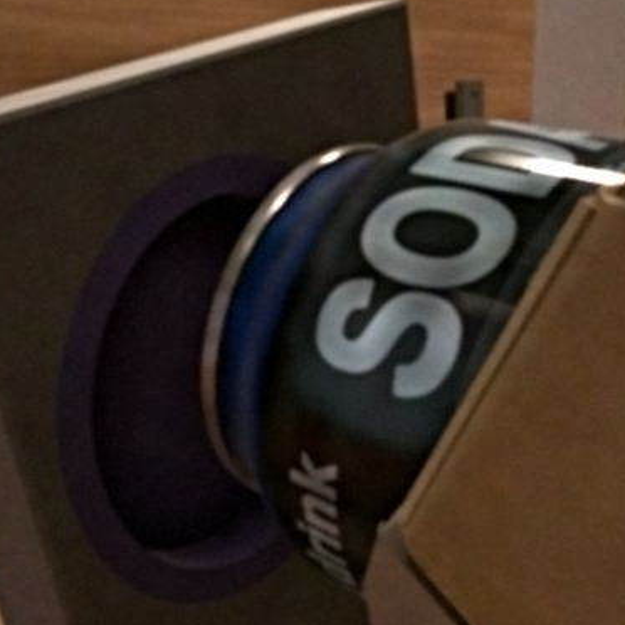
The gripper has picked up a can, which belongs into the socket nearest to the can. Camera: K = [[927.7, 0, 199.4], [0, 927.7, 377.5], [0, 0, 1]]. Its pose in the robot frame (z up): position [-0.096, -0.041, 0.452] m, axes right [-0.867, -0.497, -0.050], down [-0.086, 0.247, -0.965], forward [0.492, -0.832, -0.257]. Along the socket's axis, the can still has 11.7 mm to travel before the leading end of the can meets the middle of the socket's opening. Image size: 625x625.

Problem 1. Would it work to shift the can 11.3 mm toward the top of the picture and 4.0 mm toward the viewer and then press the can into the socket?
Not yet. That move goes the wrong way. Tilt the can's tail end 9.1 deg toward the top of the picture and 2.2 deg toward the viewer, pivoting on its leading end. Move the can 11.3 mm toward the bottom of the picture and 4.0 mm toward the viewer. Then guide it straight in.
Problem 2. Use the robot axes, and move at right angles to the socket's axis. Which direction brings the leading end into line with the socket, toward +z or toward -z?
-z
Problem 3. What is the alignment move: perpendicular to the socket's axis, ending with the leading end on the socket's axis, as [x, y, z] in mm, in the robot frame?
[2.0, 7.0, -9.5]
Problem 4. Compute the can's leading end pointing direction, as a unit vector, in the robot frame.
[0.95, -0.28, 0.16]
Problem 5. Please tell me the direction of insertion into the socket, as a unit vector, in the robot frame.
[0.96, -0.27, 0.00]
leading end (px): (327, 325)
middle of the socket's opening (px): (240, 384)
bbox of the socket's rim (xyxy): [90, 192, 354, 568]
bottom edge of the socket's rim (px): (208, 568)
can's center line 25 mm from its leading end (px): (472, 376)
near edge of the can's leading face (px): (209, 300)
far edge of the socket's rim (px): (349, 398)
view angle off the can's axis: 55.0 deg
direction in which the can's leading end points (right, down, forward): [-0.69, -0.31, 0.66]
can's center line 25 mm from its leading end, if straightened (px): (476, 346)
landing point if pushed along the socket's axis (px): (269, 317)
